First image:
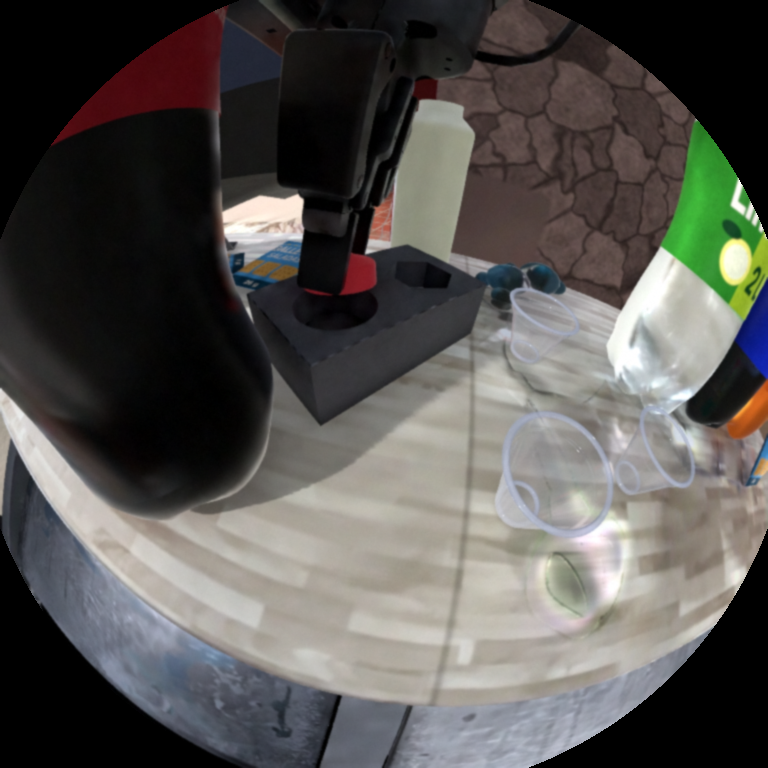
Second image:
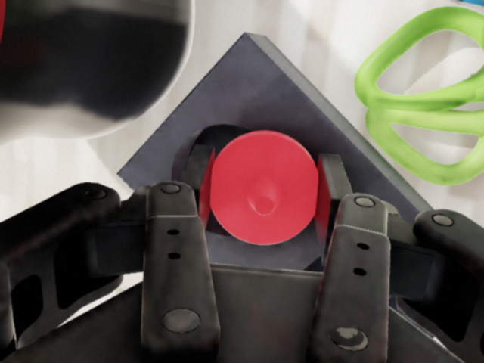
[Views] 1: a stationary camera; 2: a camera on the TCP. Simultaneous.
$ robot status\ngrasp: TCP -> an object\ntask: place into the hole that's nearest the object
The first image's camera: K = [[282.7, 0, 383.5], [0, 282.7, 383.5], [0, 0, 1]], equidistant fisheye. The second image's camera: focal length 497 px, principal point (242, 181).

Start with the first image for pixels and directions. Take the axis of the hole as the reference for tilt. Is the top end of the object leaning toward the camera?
No
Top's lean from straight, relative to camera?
11° away from the camera.
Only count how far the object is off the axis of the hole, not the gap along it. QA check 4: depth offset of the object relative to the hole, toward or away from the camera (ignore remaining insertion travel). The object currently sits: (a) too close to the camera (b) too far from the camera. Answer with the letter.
b
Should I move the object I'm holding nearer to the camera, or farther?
I should move it nearer.
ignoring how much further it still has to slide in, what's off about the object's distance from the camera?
it's too far
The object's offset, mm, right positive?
2.7 mm
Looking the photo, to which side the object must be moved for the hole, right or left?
Left
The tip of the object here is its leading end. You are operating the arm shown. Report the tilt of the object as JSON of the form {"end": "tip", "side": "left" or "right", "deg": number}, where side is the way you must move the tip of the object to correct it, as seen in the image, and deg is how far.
{"end": "tip", "side": "left", "deg": 2}
